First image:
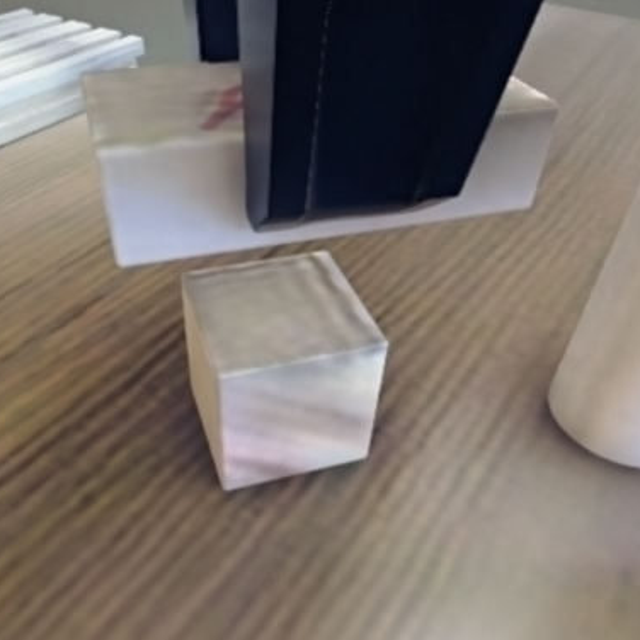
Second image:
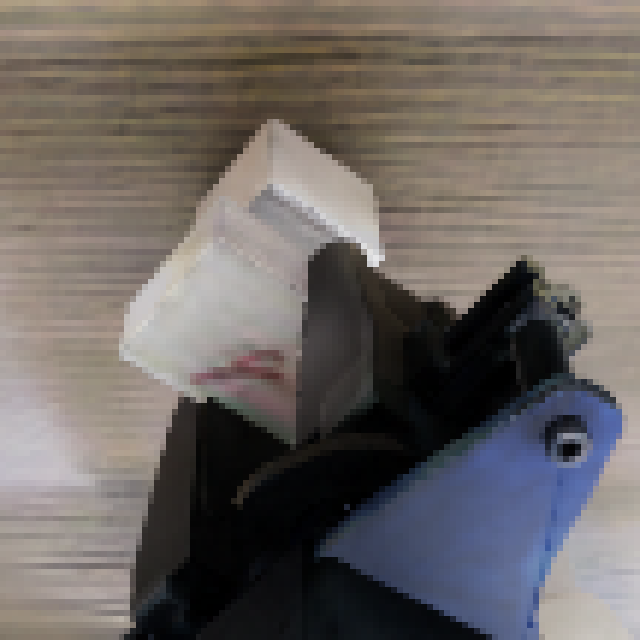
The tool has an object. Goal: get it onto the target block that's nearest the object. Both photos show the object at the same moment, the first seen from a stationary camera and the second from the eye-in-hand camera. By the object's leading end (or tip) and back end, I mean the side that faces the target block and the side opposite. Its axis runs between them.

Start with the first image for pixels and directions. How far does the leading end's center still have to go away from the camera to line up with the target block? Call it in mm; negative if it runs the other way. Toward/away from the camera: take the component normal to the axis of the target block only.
-3
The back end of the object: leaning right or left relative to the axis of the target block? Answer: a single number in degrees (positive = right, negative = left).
-1
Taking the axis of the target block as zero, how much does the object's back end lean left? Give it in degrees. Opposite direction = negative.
1
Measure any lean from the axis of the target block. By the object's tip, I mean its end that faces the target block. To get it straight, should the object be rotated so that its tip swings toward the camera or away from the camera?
Away from the camera
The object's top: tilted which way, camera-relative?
Away from the camera.
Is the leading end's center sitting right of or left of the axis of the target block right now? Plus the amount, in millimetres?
Right, 4 mm
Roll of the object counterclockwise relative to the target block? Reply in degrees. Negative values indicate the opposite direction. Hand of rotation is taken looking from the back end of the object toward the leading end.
-1
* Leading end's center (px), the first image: [307, 190]
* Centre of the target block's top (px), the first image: [278, 304]
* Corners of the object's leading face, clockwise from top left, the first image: [97, 172], [440, 134], [532, 209], [117, 270]
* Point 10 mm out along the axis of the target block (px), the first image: [279, 253]
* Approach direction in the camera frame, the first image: [-0.03, 0.72, 0.70]
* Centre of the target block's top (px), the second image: [283, 271]
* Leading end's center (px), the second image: [308, 337]
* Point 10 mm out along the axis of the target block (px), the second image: [282, 300]
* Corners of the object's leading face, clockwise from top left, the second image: [221, 192], [480, 364], [381, 458], [127, 306]
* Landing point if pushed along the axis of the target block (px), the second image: [307, 278]
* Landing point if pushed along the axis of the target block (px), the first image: [302, 294]
